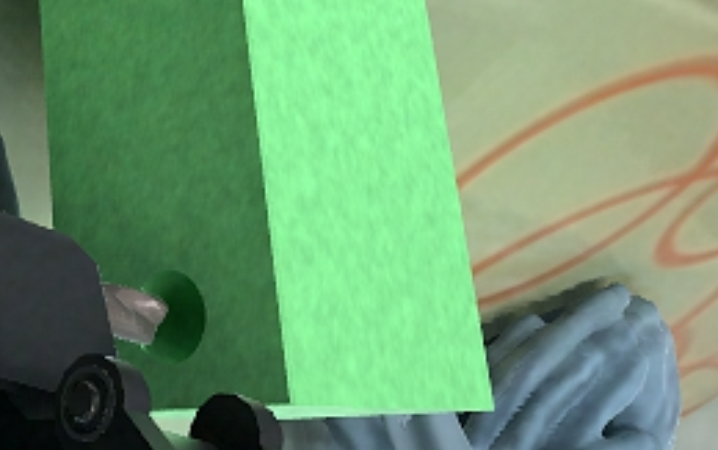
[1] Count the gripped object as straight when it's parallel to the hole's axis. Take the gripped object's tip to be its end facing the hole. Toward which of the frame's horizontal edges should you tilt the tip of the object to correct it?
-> Toward the top edge
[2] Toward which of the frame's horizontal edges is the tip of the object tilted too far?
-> Toward the bottom edge
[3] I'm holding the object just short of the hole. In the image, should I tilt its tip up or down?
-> Up
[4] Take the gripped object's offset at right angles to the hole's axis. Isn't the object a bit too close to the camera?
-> Yes
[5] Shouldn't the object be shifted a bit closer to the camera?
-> No
